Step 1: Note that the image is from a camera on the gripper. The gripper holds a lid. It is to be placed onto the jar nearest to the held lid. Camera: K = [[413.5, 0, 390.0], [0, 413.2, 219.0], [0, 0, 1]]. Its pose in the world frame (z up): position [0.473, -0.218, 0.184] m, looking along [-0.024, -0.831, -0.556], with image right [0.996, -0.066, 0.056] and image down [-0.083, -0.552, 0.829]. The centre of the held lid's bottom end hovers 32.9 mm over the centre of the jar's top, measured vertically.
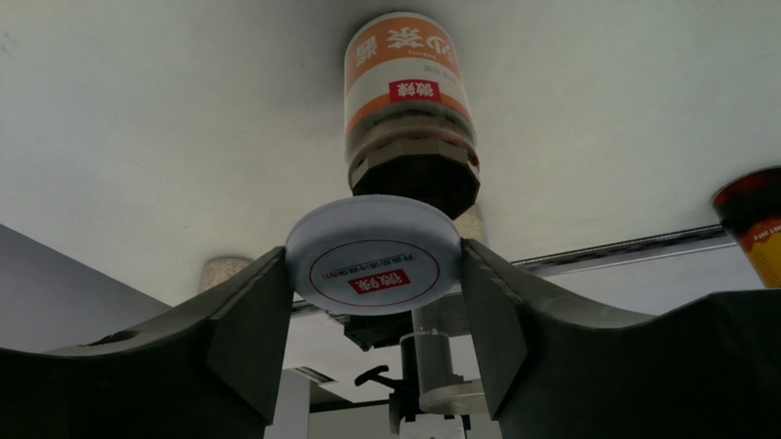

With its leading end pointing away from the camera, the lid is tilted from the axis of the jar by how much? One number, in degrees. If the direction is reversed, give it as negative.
4

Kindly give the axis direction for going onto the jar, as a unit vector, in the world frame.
[0.00, 0.00, -1.00]

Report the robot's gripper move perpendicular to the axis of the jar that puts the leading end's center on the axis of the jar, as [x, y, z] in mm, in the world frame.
[17.9, -13.8, 0.0]

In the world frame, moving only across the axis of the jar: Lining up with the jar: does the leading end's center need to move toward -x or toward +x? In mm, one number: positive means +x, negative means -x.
17.9

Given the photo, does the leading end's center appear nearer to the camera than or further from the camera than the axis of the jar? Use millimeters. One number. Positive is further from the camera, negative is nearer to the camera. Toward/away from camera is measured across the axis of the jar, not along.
-13.6

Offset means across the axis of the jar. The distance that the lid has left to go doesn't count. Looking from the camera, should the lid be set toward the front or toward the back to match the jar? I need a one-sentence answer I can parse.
It should be set toward the back.

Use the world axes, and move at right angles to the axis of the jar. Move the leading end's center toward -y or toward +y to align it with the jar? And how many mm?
13.8 mm -y

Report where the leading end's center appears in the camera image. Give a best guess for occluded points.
[374, 251]

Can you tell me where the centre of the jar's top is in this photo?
[415, 197]

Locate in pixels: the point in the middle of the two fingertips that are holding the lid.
[373, 239]

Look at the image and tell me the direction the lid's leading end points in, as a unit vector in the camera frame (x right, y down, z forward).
[-0.05, -0.79, 0.62]

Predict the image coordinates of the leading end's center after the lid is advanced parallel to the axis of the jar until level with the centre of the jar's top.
[371, 180]
